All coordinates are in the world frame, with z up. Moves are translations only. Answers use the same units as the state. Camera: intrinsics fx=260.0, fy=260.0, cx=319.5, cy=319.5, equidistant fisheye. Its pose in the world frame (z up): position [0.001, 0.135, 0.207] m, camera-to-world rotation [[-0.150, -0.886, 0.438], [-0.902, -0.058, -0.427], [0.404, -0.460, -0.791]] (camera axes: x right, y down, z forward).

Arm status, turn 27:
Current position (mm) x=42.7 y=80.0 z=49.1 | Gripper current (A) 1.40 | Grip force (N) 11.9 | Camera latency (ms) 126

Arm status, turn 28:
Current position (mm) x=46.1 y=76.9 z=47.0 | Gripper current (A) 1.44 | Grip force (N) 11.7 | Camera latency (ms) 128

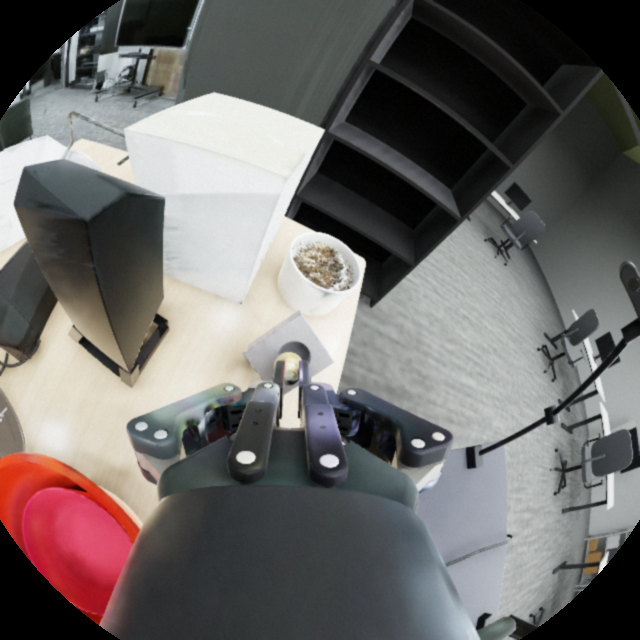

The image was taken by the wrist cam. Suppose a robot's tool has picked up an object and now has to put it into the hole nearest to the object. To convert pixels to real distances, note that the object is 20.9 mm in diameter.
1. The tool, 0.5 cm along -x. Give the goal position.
x=41.1 y=76.9 z=47.0
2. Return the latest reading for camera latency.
128 ms
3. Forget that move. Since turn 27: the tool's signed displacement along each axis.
x=3.4 y=-3.1 z=-2.1
